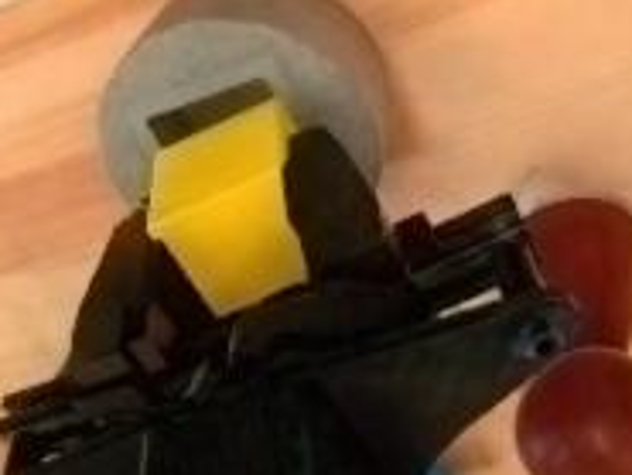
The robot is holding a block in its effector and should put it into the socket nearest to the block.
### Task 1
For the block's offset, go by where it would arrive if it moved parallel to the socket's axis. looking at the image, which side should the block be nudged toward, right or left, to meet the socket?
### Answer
left
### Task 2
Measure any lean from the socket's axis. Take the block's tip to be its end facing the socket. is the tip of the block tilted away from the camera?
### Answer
yes
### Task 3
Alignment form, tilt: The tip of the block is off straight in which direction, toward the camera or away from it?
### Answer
The tip is off straight by 5.7° away from the camera.
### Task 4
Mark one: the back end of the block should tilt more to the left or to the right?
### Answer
left
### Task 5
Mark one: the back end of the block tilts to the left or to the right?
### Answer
right
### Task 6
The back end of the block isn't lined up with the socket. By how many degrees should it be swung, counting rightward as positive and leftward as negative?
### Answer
-12.1°
